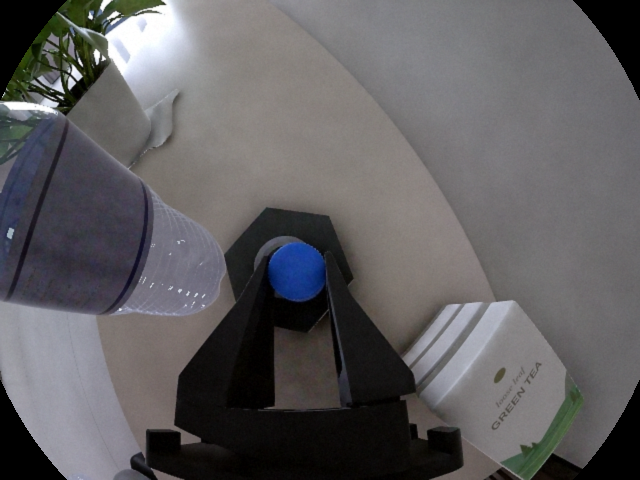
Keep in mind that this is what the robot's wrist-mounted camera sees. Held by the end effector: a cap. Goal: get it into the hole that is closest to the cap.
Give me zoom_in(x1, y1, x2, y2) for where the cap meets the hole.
zoom_in(230, 190, 370, 330)
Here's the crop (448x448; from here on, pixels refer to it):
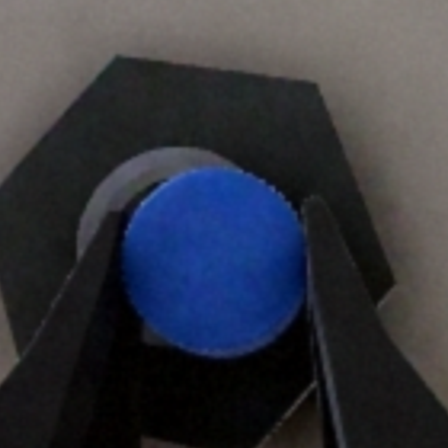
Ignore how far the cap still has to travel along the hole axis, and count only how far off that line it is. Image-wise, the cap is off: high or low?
Low
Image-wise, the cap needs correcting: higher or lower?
Higher
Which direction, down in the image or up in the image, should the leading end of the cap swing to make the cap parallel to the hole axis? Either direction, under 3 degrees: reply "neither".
neither
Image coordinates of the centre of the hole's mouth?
(173, 244)
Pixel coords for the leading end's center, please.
(220, 268)
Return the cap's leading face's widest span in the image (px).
176
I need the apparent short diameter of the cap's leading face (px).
173
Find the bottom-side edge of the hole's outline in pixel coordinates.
(171, 327)
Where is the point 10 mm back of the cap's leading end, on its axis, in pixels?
(214, 259)
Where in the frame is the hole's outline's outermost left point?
(94, 244)
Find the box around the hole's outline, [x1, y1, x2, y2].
[94, 165, 254, 327]
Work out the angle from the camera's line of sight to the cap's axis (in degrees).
10.1
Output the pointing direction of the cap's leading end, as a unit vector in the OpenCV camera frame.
[0.01, 0.29, 0.96]
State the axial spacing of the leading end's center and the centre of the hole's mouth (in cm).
1.05
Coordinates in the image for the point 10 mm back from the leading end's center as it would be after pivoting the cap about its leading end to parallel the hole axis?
(210, 259)
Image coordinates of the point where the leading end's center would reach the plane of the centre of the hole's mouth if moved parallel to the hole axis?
(229, 276)
